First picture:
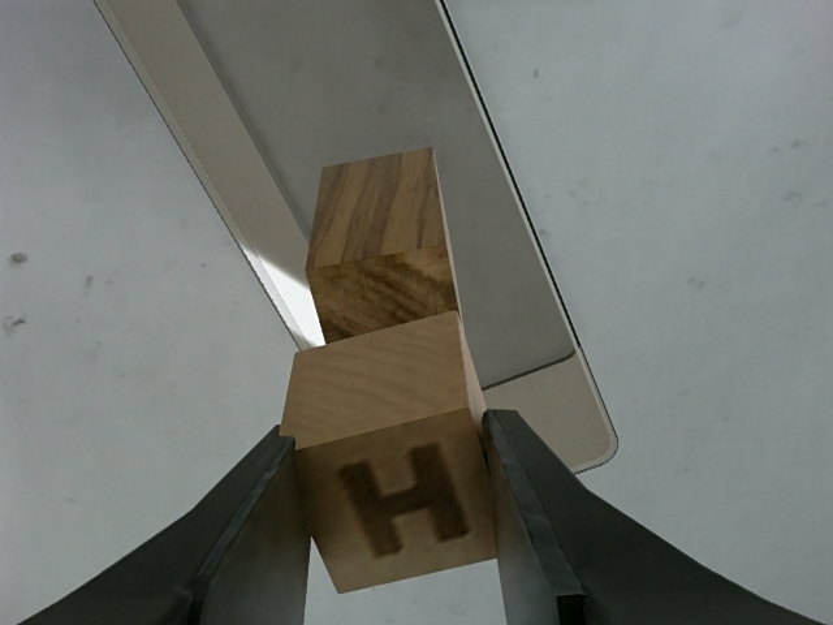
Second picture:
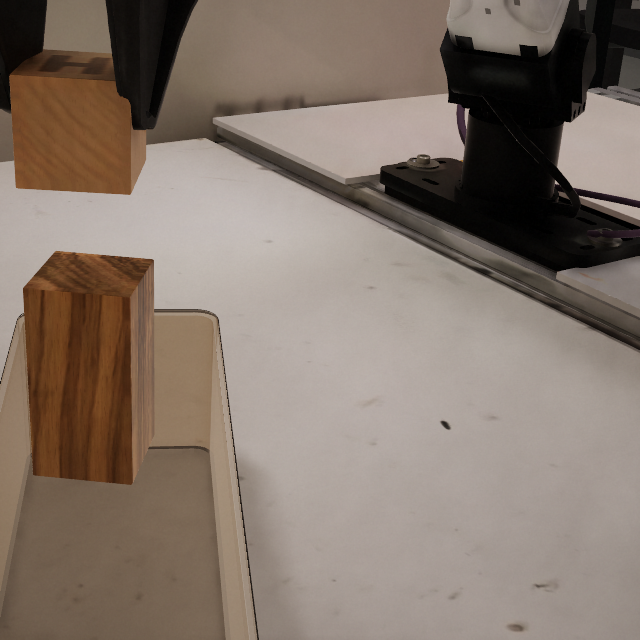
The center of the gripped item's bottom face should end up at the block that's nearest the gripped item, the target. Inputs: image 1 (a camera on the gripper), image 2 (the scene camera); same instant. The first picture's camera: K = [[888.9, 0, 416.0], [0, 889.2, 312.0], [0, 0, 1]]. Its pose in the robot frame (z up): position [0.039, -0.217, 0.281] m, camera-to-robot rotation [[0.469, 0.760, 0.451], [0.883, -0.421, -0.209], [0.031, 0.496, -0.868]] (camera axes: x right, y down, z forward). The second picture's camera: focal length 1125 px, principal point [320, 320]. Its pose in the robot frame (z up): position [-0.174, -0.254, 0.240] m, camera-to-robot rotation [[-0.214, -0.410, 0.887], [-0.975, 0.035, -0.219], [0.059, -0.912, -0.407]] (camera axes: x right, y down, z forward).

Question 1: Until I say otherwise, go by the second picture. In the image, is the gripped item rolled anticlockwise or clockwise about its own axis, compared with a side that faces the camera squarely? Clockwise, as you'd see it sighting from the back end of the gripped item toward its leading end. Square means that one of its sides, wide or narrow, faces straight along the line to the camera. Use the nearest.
clockwise
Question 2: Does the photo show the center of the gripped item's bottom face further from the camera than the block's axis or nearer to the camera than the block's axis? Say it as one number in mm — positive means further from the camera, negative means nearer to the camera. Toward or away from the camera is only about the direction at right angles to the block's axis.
1
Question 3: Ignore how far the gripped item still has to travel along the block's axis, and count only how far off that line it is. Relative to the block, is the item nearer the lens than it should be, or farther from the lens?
Farther
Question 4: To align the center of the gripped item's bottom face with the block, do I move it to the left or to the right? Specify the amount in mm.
1 mm right
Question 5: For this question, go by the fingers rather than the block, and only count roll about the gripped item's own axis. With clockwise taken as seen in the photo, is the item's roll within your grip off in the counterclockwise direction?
Yes
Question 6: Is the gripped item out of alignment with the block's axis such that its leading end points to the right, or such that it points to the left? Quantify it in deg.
0°
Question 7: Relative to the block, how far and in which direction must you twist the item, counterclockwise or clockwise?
Twist it 6° clockwise.
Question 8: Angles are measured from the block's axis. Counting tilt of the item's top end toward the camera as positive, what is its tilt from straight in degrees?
2°
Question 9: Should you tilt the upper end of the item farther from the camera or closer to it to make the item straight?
farther
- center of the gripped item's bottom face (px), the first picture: [398, 398]
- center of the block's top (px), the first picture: [389, 318]
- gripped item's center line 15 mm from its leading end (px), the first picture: [398, 448]
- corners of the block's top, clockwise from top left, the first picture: [303, 269], [447, 243], [470, 364], [336, 388]
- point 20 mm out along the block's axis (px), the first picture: [390, 372]
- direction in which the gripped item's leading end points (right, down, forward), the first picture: [-0.02, -0.47, 0.88]
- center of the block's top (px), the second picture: [90, 272]
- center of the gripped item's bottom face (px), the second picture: [83, 174]
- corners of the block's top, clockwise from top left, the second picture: [54, 249], [155, 258], [130, 297], [21, 287]
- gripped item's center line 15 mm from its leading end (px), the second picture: [82, 119]
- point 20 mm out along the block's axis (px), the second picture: [89, 203]
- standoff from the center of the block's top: 28 mm
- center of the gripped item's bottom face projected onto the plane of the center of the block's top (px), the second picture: [86, 271]
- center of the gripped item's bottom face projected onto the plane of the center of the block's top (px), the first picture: [396, 320]
